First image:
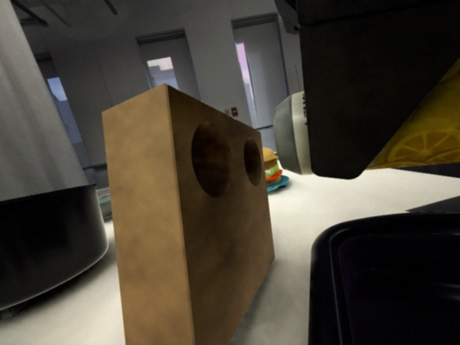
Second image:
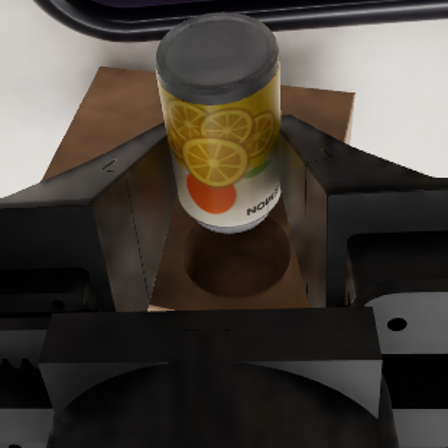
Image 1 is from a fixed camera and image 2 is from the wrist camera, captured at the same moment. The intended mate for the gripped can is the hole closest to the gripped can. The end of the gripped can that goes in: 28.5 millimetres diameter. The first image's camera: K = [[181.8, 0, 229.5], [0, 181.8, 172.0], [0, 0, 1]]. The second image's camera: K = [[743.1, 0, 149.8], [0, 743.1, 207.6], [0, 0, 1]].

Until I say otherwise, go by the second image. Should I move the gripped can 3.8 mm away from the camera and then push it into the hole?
Yes. It's already straight, so go ahead.

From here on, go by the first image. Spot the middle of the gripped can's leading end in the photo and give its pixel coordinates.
(280, 139)

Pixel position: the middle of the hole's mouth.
(215, 159)

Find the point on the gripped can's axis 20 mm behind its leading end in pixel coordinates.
(343, 127)

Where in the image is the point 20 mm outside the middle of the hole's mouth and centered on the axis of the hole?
(258, 153)

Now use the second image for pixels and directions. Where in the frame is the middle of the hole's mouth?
(235, 251)

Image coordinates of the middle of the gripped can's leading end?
(230, 200)

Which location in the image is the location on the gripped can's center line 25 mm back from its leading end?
(224, 137)

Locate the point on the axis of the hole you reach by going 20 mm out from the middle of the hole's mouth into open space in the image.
(232, 211)

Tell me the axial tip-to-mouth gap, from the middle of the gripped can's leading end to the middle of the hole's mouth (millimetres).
29.6 mm

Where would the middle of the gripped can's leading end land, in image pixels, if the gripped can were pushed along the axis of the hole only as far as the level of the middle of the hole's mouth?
(235, 261)

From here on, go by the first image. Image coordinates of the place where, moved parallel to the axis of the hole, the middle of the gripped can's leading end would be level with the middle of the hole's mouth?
(214, 151)
